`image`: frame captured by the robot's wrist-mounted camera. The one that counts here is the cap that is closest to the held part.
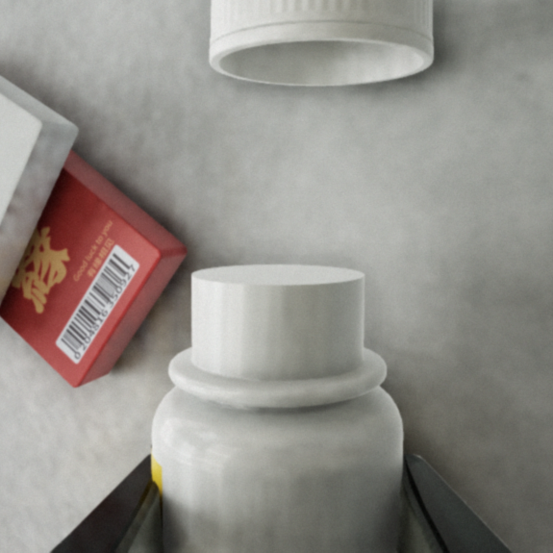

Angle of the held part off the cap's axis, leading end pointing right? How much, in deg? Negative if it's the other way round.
0
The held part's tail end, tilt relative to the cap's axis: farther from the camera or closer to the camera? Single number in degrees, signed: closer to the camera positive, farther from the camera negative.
0
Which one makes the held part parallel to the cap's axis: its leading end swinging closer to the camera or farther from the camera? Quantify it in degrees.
0 degrees
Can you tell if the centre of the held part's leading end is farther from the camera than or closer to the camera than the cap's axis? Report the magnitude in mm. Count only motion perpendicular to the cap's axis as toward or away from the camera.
closer, 4.3 mm
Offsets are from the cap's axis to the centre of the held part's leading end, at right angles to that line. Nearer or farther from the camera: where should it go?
farther
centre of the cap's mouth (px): [320, 66]
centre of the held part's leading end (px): [278, 273]
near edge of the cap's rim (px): [324, 40]
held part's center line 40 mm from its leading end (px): [277, 539]
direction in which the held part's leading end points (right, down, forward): [0.00, -1.00, -0.07]
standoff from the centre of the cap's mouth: 30.3 mm
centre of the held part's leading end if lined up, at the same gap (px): [318, 270]
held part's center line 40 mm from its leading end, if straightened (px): [277, 538]
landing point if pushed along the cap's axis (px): [278, 59]
